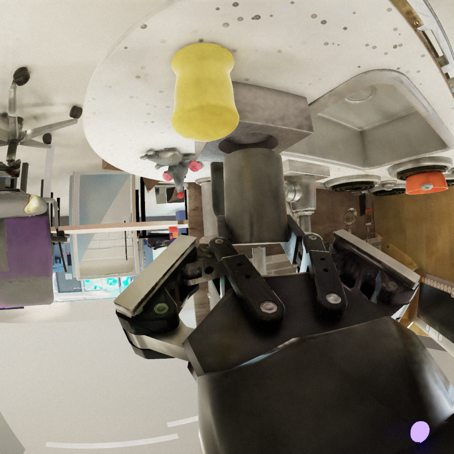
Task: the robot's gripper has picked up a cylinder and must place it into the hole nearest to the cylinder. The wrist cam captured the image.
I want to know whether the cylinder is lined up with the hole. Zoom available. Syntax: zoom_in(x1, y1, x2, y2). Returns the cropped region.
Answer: zoom_in(170, 70, 370, 270)
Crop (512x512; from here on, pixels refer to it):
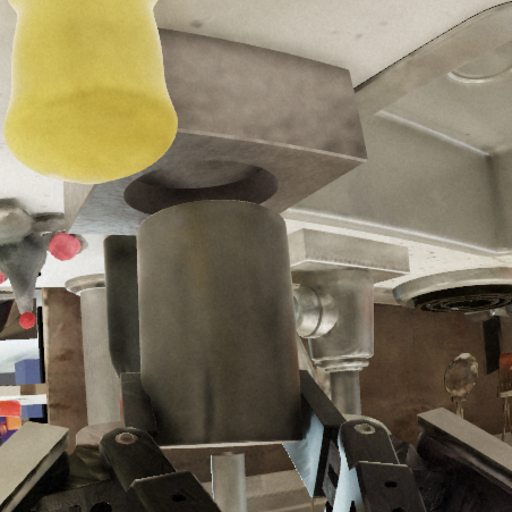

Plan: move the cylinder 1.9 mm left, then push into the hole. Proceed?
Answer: No. Tilt the cylinder's tail end 5° away from the camera, pivoting on its leading end. Then make that move, and guide it straight in.

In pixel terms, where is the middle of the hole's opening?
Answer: x=201, y=192

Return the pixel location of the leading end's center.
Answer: x=211, y=230

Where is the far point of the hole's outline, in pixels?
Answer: x=204, y=217

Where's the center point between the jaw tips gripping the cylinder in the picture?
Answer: x=212, y=398

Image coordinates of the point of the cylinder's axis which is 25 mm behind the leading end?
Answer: x=217, y=313

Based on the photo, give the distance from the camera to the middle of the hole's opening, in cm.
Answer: 17.6 cm

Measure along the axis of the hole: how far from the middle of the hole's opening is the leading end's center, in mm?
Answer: 12.1 mm

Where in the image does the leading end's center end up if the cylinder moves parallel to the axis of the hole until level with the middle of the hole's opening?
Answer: x=207, y=192

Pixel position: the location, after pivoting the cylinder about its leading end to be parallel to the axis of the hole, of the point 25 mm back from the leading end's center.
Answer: x=218, y=314
